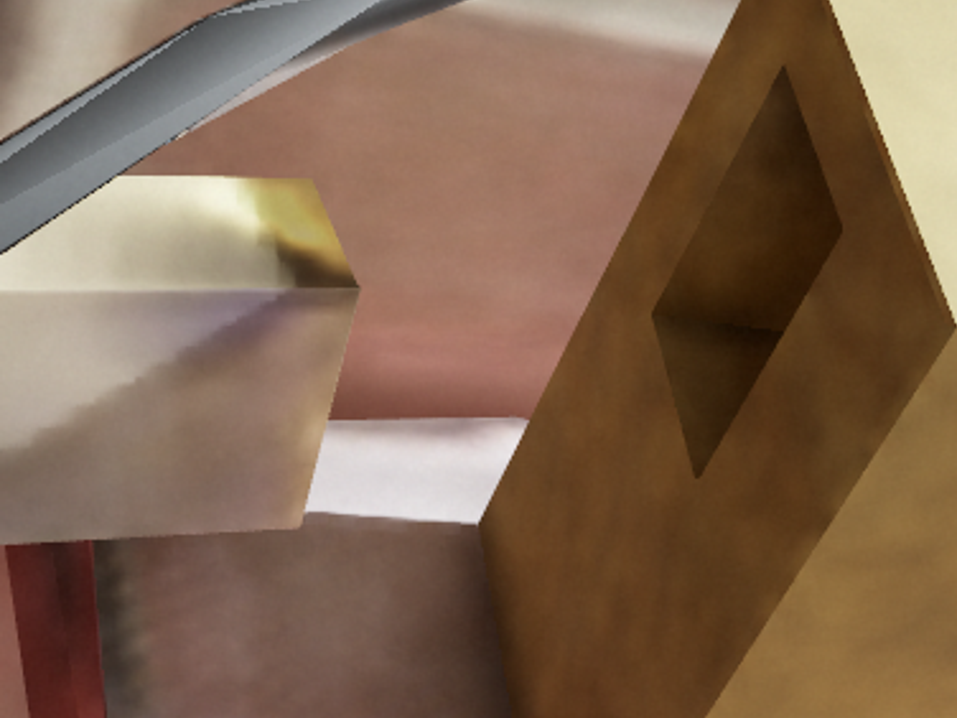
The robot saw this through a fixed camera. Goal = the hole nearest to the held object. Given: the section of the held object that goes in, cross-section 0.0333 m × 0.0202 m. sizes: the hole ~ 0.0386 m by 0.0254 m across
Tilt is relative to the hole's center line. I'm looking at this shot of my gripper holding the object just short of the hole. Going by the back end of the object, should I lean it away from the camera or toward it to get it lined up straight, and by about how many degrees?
Away from the camera, 3°
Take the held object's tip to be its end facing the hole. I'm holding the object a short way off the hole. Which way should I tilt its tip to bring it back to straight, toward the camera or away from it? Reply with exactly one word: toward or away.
toward
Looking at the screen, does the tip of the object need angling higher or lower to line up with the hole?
Lower
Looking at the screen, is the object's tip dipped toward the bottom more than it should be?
No
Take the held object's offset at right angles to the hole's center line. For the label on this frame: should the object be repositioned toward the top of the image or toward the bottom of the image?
Top
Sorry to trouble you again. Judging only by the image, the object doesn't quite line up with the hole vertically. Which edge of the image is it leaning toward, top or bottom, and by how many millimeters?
Bottom, 14.4 mm
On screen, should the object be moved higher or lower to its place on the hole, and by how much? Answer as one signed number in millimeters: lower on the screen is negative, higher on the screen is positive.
+14.4 mm
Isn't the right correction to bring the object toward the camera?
Yes
